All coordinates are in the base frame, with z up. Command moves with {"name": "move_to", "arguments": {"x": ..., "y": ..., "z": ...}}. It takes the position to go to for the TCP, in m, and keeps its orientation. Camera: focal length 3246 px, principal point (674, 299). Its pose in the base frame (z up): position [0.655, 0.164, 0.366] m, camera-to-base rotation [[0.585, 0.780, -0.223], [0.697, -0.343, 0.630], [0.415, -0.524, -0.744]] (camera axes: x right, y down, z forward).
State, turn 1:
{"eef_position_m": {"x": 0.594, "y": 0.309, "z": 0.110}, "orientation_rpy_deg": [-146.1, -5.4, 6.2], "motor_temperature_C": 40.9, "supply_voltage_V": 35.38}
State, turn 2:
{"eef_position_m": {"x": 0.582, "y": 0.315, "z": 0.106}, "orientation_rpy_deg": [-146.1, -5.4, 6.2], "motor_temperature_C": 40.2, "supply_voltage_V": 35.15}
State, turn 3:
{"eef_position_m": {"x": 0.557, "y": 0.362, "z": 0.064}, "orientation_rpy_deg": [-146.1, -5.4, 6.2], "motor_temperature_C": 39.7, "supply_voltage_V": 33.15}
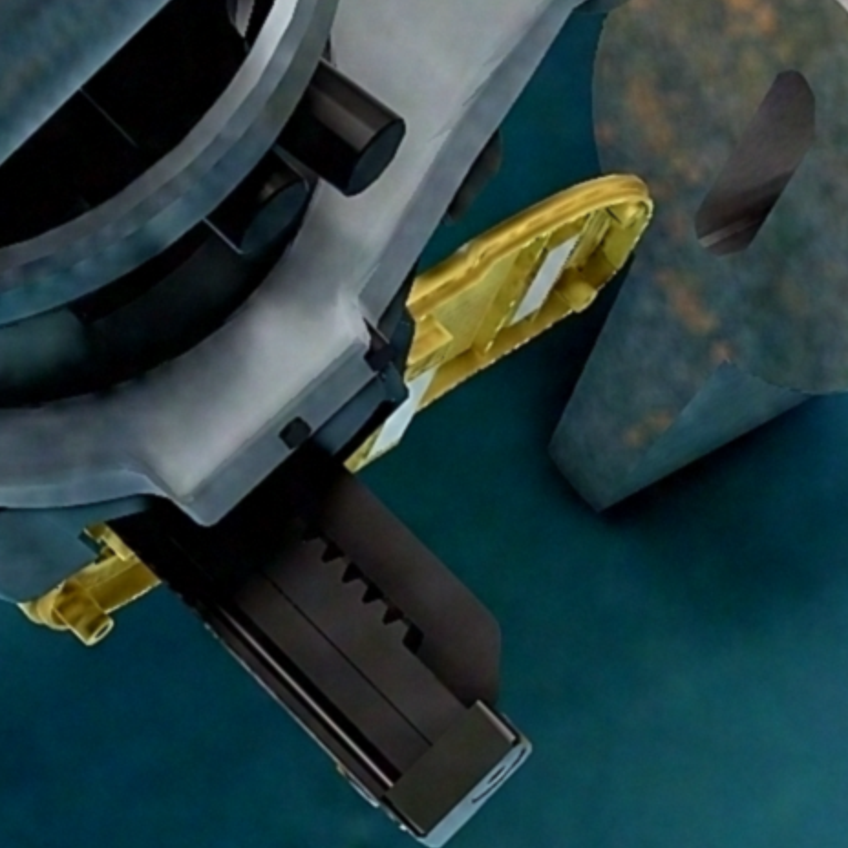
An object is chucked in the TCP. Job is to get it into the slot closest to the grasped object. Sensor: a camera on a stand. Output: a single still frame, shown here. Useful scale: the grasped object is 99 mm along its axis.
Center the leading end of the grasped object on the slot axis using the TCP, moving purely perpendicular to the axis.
{"name": "move_to", "arguments": {"x": 0.561, "y": 0.362, "z": 0.073}}
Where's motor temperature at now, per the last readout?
39.7 C
